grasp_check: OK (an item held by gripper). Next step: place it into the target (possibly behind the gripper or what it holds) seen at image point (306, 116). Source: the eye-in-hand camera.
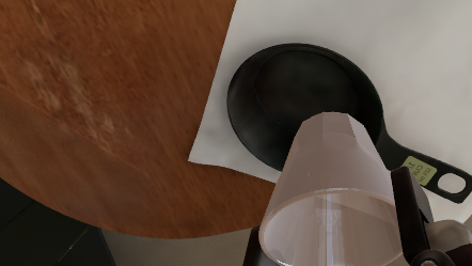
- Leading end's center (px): x=330, y=138
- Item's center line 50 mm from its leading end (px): x=336, y=223
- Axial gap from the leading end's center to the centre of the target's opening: 30.7 mm
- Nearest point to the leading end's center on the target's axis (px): x=304, y=141
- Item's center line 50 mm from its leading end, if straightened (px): x=333, y=198
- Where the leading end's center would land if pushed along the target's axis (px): x=329, y=114

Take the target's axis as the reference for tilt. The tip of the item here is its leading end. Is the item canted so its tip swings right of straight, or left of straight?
Left

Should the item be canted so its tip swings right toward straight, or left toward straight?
Right

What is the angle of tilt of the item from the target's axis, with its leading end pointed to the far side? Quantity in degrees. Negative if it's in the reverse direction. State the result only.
-16

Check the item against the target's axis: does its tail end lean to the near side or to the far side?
Far side

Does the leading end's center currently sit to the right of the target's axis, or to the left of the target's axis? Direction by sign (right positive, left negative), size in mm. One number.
+13.3
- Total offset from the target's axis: 13.4 mm
